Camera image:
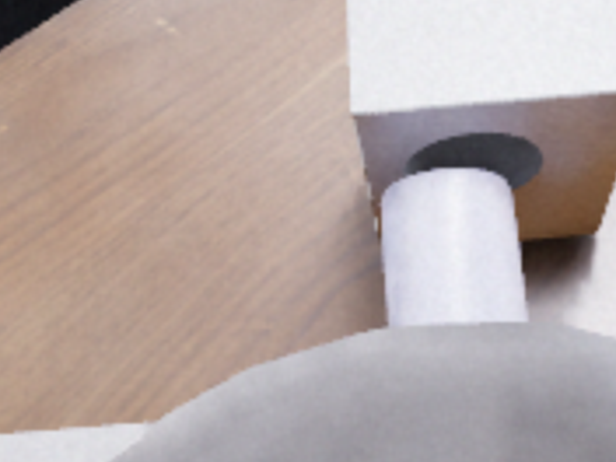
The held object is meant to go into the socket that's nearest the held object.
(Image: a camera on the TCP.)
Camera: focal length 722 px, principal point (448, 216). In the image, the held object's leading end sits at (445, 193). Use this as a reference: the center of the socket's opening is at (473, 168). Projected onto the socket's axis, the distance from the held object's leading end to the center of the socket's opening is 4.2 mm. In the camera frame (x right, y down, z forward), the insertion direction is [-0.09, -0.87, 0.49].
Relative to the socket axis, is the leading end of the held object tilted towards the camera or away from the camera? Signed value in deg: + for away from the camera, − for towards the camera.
-4.5
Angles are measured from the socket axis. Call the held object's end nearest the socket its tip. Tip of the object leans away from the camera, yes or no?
No
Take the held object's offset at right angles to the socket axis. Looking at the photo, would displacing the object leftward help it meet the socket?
No
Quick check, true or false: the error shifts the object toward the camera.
False
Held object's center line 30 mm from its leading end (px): (455, 298)
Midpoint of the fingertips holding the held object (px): (466, 408)
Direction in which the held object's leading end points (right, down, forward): [-0.09, -0.90, 0.42]
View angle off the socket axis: 57.1°
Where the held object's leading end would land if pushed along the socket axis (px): (444, 180)
